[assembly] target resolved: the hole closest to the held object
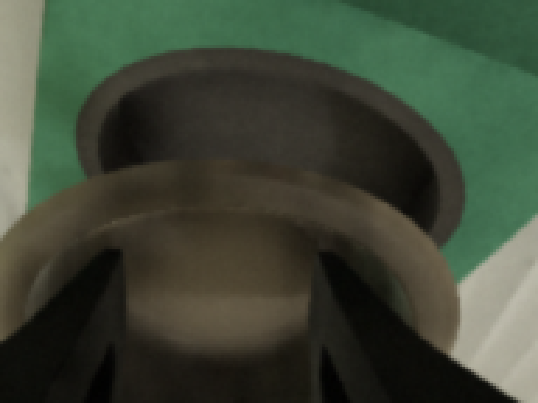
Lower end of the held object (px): (221, 267)
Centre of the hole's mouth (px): (264, 191)
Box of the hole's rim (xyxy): [97, 67, 440, 277]
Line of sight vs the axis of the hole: 56°
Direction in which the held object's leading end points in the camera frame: [0.05, -0.48, 0.88]
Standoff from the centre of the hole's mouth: 9.9 mm
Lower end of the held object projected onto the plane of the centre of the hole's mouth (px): (234, 216)
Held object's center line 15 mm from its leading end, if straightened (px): (197, 350)
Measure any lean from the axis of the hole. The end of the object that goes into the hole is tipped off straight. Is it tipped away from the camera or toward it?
away
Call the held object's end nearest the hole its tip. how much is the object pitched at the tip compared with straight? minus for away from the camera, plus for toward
-18°
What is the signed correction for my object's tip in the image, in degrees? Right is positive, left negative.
9°
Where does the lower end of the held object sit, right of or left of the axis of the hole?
Left
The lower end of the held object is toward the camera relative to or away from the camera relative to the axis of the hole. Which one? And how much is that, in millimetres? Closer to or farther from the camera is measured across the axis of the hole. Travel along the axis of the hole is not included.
Away, 9.6 mm
